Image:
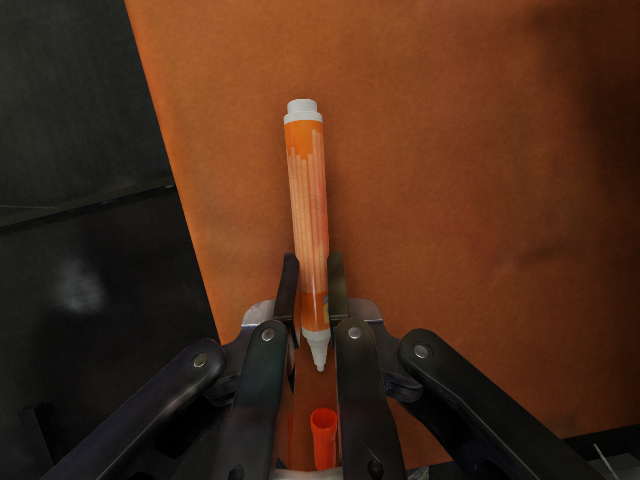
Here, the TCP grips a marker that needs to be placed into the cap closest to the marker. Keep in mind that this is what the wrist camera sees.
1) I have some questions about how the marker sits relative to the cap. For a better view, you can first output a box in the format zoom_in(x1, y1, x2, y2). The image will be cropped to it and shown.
zoom_in(220, 270, 410, 460)
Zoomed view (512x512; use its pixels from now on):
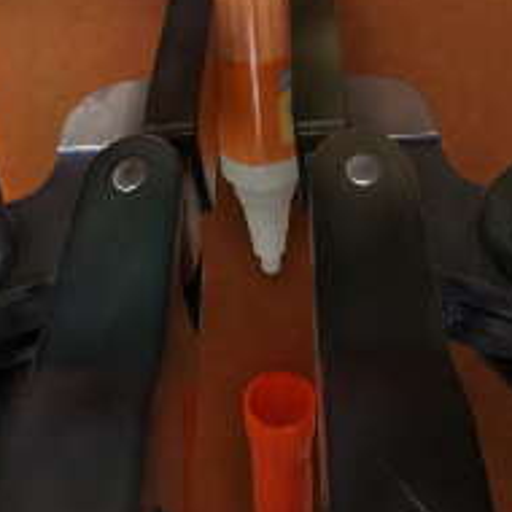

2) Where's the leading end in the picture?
(271, 269)

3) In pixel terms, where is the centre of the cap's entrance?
(279, 399)

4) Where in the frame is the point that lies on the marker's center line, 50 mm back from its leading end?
(254, 35)

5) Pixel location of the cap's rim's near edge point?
(280, 427)

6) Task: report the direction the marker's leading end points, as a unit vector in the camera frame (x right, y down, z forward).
[0.06, 0.97, 0.23]

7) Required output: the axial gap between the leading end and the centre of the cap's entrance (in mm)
29.5 mm

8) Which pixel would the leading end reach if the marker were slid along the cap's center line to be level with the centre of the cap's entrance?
(275, 406)

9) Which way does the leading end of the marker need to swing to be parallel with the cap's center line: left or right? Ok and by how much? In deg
left, 2°

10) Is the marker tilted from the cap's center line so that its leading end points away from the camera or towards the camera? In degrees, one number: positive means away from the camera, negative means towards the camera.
8

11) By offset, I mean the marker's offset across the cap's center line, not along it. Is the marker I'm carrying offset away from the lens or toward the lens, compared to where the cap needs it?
It's offset toward the lens.

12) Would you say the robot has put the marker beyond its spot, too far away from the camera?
No
